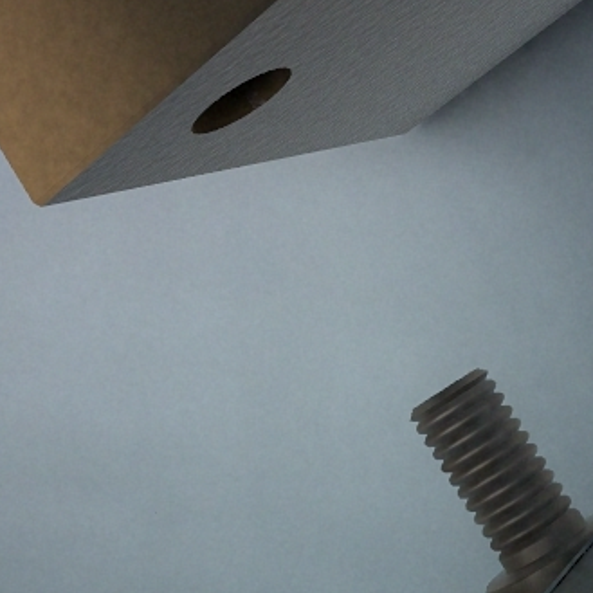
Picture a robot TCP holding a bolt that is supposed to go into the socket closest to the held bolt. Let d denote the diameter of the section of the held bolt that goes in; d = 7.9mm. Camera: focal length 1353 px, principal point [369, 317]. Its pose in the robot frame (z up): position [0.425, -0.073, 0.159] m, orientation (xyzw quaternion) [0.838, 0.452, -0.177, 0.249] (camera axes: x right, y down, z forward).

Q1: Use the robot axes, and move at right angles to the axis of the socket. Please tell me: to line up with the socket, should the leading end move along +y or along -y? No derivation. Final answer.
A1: -y
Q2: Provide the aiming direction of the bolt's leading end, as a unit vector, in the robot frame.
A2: [-1.00, -0.02, -0.01]
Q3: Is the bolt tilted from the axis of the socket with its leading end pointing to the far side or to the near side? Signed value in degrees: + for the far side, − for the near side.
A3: +1.0
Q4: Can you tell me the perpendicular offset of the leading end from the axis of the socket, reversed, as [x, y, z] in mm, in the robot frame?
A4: [0.0, -2.8, -1.1]
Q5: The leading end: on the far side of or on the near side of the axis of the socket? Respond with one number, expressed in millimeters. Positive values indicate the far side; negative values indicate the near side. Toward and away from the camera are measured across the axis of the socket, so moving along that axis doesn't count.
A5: -2.5
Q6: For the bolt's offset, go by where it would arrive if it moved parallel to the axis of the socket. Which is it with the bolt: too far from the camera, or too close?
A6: Too close to the camera, 2.5 mm.
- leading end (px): [444, 389]
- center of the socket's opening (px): [241, 101]
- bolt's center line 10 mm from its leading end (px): [508, 488]
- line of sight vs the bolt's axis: 89.1°
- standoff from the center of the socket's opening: 31.2 mm
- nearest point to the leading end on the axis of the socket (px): [427, 399]
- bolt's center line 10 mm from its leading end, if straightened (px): [507, 489]
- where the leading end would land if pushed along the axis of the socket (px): [254, 84]
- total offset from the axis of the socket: 3.0 mm
